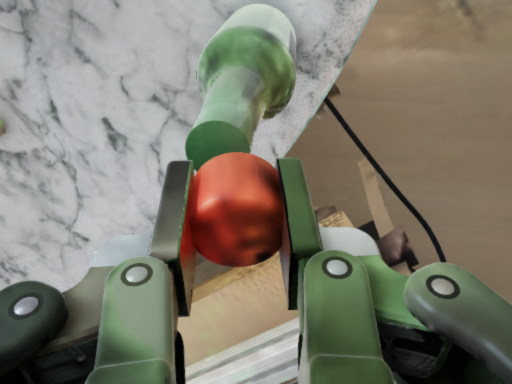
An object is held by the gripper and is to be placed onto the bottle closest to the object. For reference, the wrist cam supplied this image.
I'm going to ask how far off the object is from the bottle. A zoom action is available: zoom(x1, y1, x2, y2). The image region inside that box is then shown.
zoom(120, 60, 350, 290)
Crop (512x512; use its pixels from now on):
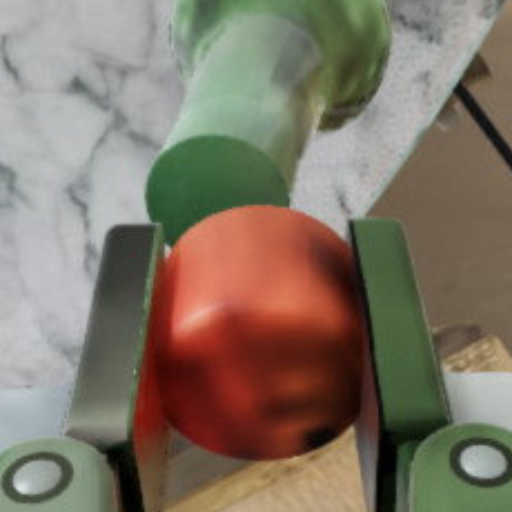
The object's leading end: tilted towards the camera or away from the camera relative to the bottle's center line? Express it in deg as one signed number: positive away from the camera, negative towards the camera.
-7
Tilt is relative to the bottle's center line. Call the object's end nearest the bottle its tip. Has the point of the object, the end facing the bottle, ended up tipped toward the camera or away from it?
Toward the camera
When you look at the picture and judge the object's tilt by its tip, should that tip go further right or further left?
The tip should go further right.
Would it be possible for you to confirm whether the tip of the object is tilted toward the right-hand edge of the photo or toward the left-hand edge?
It is tilted toward the left-hand edge.
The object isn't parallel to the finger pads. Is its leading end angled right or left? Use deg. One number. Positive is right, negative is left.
0
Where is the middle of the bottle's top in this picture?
(216, 203)
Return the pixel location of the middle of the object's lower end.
(261, 288)
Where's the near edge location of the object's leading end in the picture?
(291, 207)
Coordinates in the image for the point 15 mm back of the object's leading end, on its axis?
(263, 370)
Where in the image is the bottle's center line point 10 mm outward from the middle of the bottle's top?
(205, 233)
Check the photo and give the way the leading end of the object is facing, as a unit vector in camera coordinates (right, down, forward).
[-0.05, -0.62, 0.78]
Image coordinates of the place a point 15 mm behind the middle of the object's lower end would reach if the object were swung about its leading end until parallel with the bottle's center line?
(245, 352)
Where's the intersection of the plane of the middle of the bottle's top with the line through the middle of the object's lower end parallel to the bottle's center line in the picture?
(280, 210)
